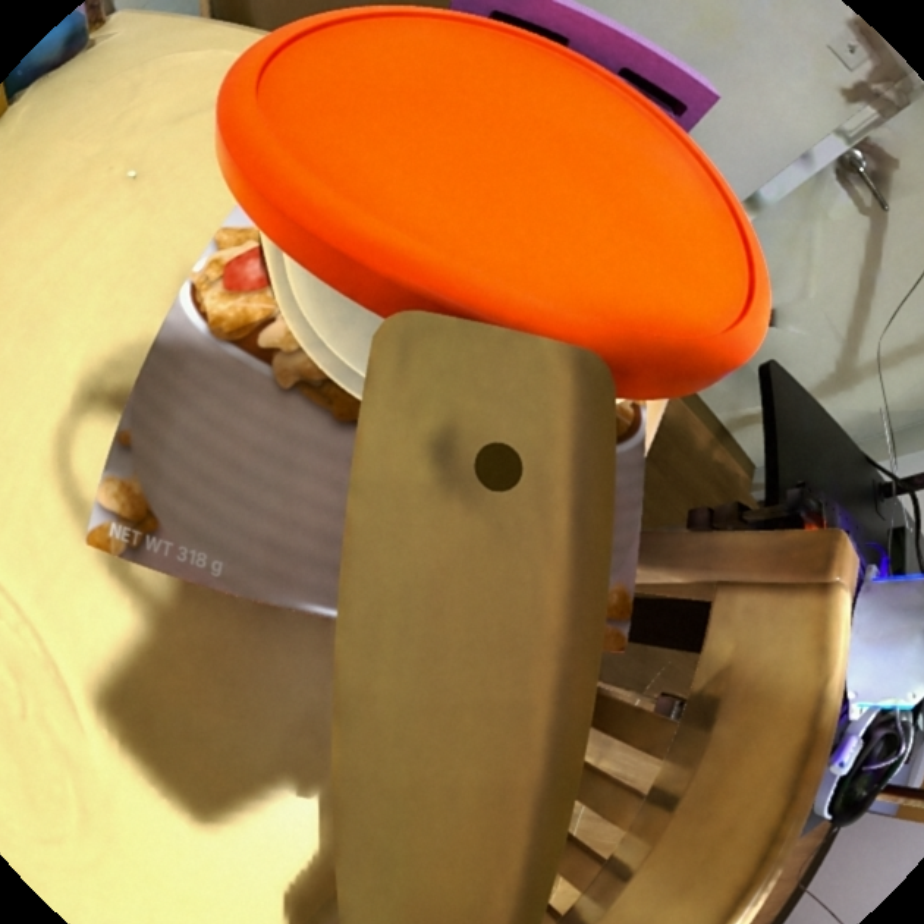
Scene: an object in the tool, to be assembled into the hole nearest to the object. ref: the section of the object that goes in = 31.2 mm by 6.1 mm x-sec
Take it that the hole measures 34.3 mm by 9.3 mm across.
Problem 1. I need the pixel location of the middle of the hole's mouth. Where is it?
(528, 31)
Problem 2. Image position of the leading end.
(500, 339)
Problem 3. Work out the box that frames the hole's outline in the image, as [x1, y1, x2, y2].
[484, 8, 571, 55]
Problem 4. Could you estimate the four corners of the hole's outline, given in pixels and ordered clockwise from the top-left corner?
(492, 8), (571, 39), (562, 55), (484, 25)
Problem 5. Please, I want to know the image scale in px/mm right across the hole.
2.5
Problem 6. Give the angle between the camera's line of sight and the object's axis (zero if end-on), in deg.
57 degrees
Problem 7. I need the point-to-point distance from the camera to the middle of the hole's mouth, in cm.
20.4 cm
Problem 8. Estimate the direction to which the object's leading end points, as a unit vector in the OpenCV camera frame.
[0.09, -0.97, 0.25]
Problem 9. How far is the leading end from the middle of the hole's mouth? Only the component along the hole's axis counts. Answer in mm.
Hard to tell from nearly end-on: roughly 158 to 179 mm. A look from the side would help.
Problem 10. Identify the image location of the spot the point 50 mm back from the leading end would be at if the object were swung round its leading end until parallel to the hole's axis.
(411, 756)
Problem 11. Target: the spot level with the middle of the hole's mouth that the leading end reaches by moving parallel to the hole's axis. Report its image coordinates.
(560, 36)
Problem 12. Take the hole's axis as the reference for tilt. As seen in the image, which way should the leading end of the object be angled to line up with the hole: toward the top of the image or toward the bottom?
bottom
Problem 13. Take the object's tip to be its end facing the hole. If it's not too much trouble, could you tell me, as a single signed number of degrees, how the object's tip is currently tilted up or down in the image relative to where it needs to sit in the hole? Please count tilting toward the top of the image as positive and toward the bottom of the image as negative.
+2°
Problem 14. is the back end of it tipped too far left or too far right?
right
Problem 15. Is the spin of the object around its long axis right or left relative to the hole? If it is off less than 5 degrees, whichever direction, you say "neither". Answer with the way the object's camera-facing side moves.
neither
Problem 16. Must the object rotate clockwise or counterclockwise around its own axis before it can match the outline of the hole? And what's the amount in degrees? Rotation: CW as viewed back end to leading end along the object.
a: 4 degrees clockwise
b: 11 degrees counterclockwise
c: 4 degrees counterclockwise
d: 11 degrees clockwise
a
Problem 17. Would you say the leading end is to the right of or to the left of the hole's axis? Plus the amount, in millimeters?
Right, 13 mm
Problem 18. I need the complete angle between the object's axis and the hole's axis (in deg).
7 degrees
